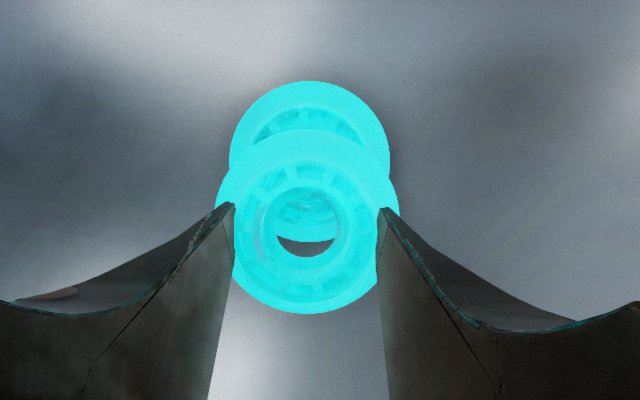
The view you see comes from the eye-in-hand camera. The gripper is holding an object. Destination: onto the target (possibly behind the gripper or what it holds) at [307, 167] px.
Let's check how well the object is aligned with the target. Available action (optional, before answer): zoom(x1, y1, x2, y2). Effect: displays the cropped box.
zoom(70, 0, 450, 380)
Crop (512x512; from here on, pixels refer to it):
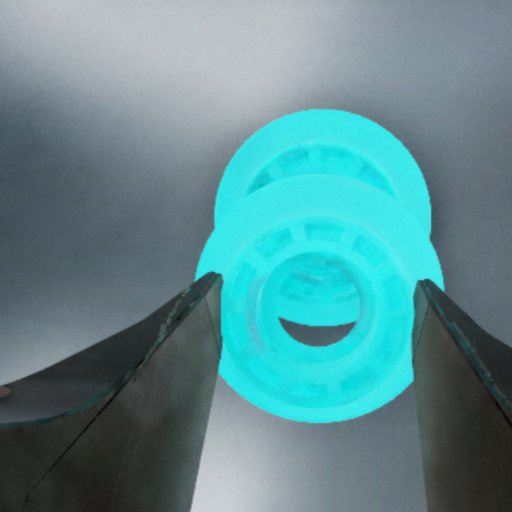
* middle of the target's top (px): (320, 225)
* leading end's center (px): (319, 299)
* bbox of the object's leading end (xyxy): [195, 174, 443, 421]
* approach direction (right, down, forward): [0.00, -0.13, 0.99]
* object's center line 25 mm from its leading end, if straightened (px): (315, 318)
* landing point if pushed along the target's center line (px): (319, 296)
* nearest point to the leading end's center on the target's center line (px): (320, 226)

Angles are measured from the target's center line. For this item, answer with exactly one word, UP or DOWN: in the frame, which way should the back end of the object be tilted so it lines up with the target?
DOWN

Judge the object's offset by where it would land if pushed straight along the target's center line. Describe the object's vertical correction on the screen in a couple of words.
Move it up
